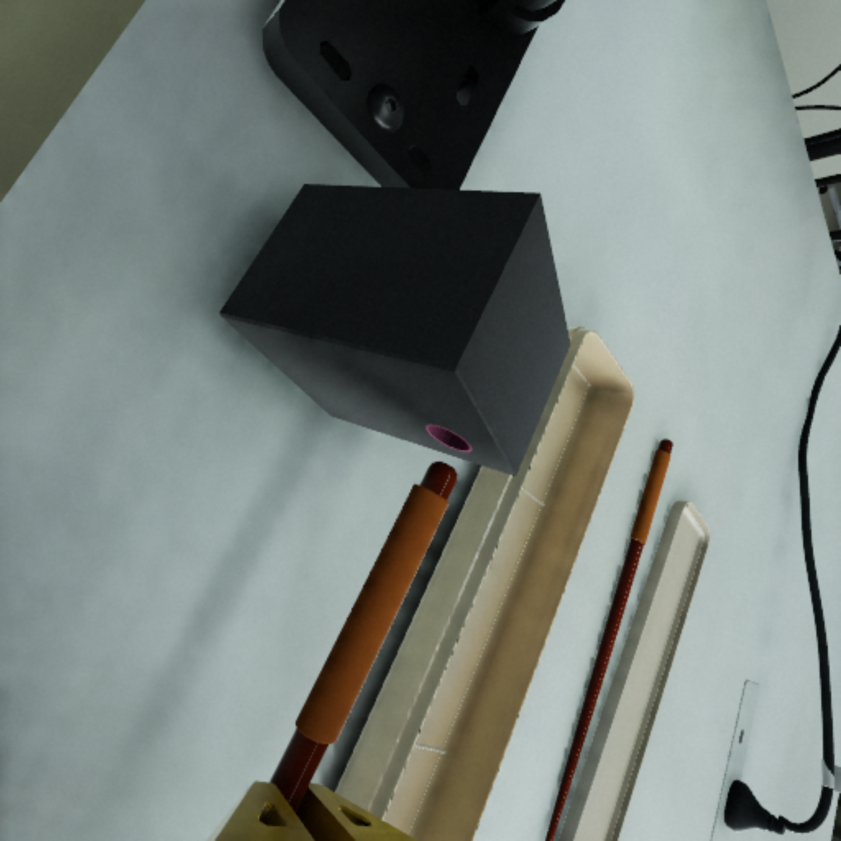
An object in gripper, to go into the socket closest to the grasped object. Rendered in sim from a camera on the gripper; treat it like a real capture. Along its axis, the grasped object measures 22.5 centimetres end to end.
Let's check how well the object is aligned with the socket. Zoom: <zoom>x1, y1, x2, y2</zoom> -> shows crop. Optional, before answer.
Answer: <zoom>370, 340, 620, 590</zoom>
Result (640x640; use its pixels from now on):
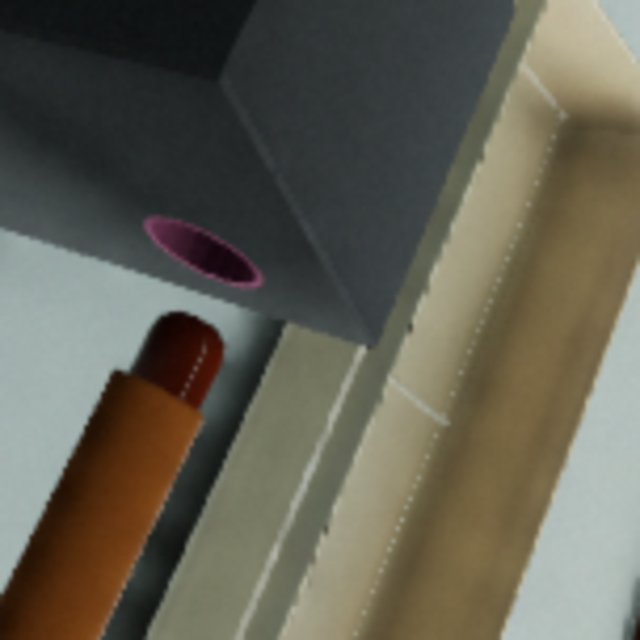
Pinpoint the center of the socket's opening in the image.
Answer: (203, 253)
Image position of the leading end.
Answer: (198, 320)
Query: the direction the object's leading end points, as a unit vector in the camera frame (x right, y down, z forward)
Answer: [0.45, -0.85, 0.27]
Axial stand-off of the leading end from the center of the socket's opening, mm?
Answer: 6.7 mm
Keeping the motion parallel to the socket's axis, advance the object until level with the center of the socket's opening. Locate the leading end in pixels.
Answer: (228, 255)
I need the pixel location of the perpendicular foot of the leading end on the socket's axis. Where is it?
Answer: (173, 316)
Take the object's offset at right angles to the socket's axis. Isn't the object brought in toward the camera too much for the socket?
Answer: Yes
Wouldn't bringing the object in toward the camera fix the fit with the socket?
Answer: No
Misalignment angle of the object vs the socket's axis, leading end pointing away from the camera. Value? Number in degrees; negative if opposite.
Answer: -1
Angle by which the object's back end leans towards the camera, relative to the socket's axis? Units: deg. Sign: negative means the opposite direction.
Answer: -1
